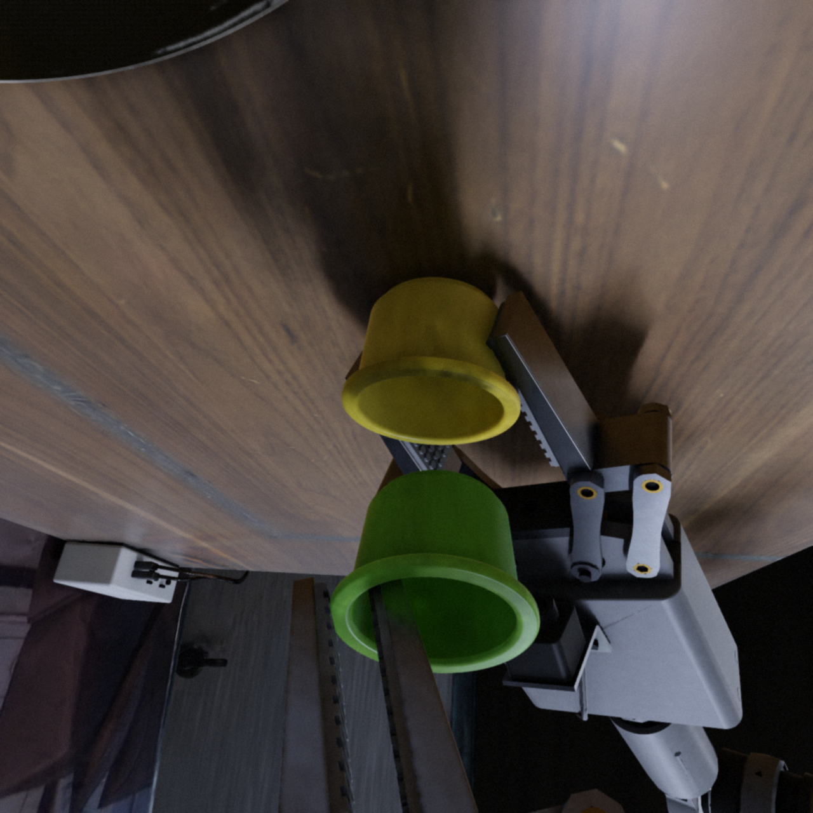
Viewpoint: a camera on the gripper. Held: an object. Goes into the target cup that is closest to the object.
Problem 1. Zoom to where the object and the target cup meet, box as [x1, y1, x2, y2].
[270, 360, 640, 730]
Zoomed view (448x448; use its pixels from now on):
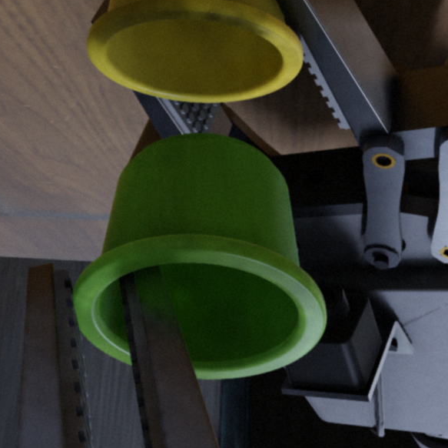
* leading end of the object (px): (202, 185)
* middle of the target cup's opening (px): (192, 62)
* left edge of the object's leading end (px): (125, 180)
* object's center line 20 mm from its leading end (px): (199, 259)
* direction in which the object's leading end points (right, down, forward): [0.07, -0.65, 0.75]
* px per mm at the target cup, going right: 3.9
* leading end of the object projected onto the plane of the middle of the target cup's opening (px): (208, 63)

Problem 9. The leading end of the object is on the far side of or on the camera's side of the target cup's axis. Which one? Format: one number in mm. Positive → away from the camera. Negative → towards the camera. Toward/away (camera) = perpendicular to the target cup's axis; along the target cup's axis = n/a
-0.1

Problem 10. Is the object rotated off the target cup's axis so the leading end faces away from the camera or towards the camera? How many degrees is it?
24° away

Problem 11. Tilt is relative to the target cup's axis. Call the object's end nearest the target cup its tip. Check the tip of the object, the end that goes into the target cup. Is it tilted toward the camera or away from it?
Away from it
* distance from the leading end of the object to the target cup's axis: 3.9 mm
